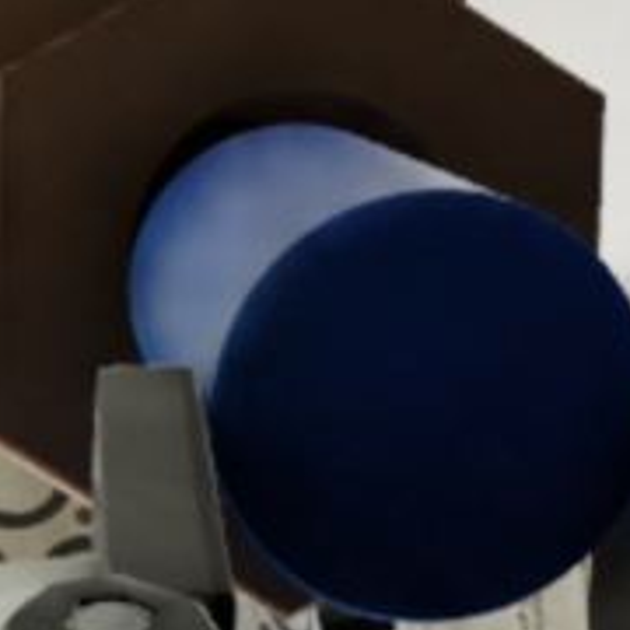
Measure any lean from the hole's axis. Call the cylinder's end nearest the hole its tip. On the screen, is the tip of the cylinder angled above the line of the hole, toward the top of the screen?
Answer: Yes
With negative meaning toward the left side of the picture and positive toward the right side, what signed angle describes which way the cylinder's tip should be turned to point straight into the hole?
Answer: -5°
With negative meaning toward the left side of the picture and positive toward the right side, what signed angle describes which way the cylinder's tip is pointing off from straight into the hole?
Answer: +5°
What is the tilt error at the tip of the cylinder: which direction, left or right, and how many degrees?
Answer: Right, 5°
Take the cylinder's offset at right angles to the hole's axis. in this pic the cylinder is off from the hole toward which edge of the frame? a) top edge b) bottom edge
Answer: b
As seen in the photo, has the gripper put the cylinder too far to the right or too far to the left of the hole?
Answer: It has put it too far to the left.
